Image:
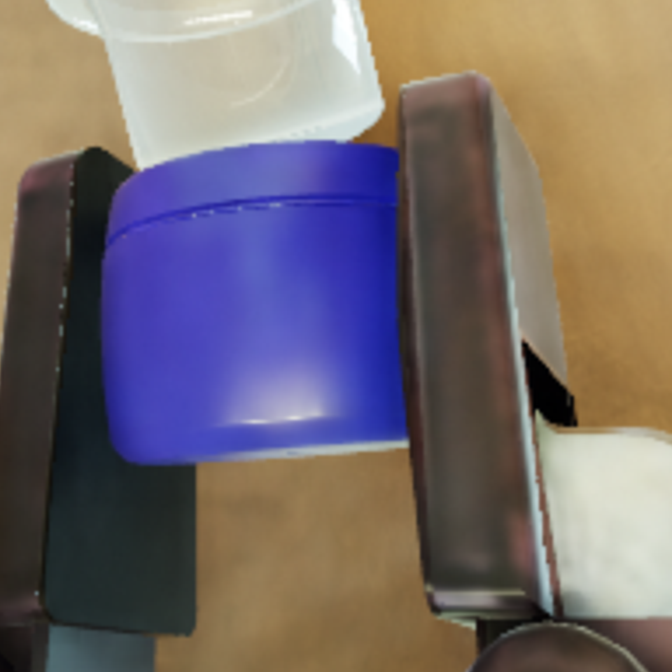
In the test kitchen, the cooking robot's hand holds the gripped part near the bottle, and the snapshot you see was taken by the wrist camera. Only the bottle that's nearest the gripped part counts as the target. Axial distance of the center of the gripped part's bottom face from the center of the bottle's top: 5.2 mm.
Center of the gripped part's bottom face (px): (276, 187)
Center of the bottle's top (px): (261, 137)
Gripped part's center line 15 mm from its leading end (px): (289, 365)
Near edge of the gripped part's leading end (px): (264, 139)
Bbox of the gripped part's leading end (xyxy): [111, 137, 441, 225]
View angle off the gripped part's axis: 75 degrees
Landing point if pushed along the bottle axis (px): (262, 131)

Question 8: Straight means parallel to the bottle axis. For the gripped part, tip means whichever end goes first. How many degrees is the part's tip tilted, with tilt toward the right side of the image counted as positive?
10°

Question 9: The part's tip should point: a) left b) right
a

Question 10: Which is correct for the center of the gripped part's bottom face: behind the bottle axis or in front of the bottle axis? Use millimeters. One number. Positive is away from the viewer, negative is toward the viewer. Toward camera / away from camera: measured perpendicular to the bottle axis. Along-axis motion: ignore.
-1.7

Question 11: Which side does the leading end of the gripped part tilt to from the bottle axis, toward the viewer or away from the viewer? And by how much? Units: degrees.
0 degrees

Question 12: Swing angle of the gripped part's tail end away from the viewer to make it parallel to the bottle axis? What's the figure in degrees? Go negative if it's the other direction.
0
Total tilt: 10 degrees
